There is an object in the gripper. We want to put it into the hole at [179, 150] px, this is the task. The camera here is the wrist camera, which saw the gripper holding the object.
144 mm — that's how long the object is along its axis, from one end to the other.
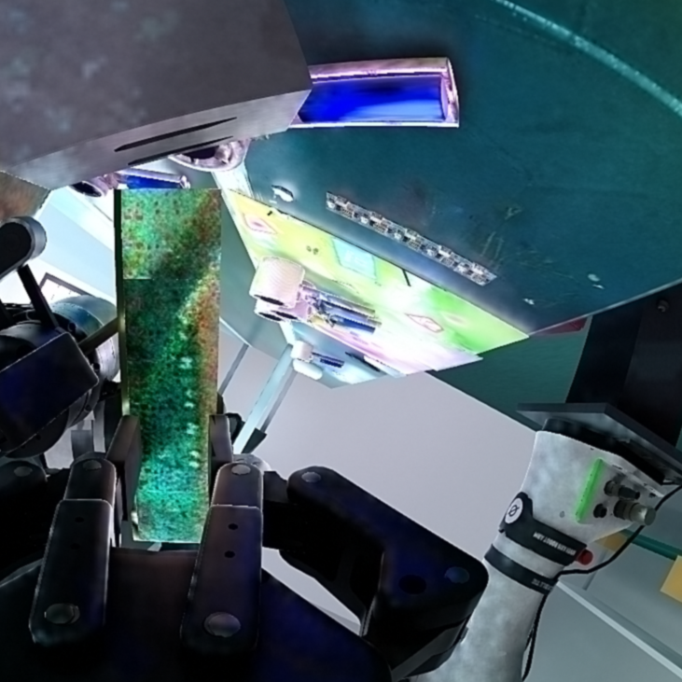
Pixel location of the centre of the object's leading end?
[166, 188]
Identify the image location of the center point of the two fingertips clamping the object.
[174, 439]
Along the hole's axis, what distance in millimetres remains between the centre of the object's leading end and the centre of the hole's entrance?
11 mm
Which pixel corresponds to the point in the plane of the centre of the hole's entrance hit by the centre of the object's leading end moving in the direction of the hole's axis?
[158, 153]
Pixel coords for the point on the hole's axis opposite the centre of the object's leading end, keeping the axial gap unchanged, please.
[188, 184]
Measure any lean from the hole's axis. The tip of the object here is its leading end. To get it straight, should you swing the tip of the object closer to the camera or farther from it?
farther
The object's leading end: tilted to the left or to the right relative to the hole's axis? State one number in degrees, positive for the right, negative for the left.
+14
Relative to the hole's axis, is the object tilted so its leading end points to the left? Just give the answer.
No
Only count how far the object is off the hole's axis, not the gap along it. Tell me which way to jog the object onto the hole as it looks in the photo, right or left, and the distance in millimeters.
Right, 7 millimeters
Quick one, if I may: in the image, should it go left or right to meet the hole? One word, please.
right
